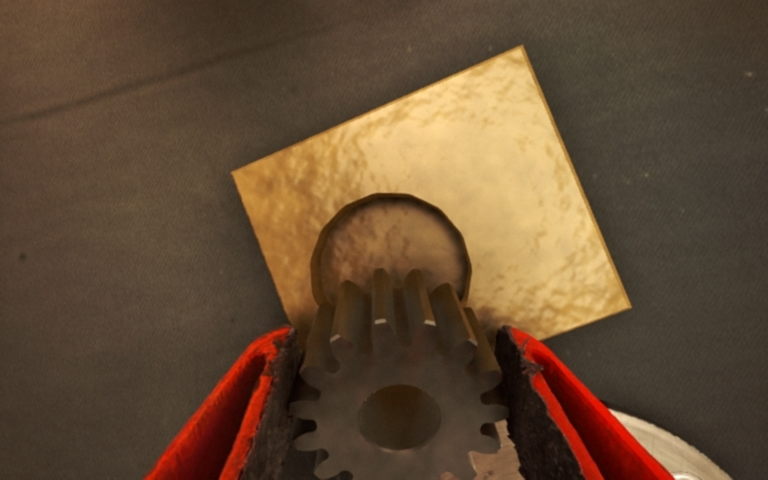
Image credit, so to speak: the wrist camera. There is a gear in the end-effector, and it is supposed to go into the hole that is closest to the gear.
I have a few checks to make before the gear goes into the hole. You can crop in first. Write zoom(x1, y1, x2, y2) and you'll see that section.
zoom(200, 40, 640, 480)
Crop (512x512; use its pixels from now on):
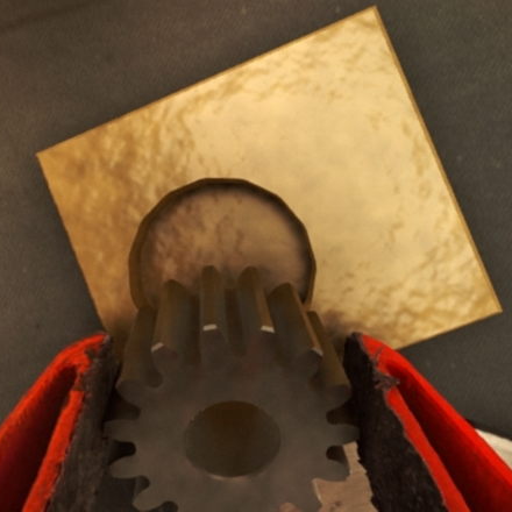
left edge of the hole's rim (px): [127, 270]
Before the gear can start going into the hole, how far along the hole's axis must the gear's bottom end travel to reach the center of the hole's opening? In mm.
Unclear when looking along the axis: about 3 to 16 mm. A look from the side would help.
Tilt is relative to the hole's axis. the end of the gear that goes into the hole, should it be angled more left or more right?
right
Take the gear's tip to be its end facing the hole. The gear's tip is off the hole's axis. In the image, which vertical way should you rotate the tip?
Down
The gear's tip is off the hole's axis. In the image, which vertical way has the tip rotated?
Up
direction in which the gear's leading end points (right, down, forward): [-0.02, -0.30, 0.95]
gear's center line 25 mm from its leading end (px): [232, 440]
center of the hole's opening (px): [220, 271]
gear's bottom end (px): [225, 357]
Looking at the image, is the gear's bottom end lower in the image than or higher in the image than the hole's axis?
lower
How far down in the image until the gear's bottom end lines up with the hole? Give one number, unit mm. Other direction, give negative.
-17
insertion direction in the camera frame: [0.11, -0.01, 0.99]
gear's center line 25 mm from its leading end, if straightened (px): [212, 397]
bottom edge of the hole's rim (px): [220, 366]
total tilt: 19°
